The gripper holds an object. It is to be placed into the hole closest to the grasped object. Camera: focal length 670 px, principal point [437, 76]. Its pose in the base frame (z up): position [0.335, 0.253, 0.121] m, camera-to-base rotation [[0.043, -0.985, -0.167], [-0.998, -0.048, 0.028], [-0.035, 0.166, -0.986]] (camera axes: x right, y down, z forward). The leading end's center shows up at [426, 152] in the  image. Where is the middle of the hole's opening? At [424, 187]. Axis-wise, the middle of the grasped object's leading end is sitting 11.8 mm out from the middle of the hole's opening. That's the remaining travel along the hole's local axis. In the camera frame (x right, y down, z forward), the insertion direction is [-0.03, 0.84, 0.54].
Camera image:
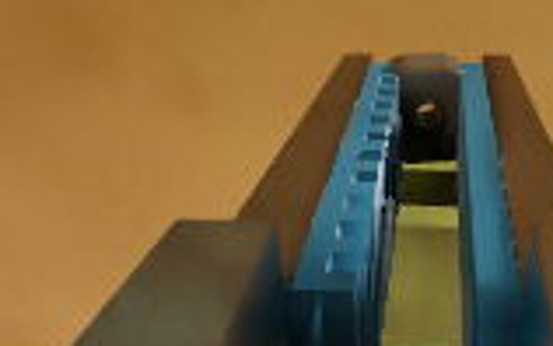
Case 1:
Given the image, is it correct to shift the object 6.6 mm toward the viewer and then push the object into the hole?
No. That move goes the wrong way. Tilt the object's rear end 12.9 deg toward the viewer, pivoting on its leading end. Turn it 10.0 deg clockwise, as seen from its rear end. Shift the object 6.6 mm away from the viewer. Then guide it straight in.
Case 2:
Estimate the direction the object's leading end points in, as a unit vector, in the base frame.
[-0.98, -0.03, -0.17]
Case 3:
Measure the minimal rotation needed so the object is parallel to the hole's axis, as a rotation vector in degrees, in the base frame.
[1, -13, -2]
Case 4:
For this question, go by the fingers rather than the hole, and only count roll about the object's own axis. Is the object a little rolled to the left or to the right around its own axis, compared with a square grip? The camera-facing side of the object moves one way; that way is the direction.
Right
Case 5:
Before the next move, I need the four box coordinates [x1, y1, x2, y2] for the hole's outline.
[385, 167, 460, 208]
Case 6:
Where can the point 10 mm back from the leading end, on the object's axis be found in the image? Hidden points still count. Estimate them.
[426, 79]
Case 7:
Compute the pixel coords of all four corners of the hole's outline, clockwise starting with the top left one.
[391, 167], [460, 171], [459, 208], [385, 204]
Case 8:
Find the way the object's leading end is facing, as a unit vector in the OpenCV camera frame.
[0.00, 0.94, 0.33]
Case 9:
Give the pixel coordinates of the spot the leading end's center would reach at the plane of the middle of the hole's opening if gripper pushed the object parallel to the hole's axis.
[425, 219]
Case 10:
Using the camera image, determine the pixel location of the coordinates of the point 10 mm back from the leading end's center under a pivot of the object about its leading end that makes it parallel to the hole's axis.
[427, 87]
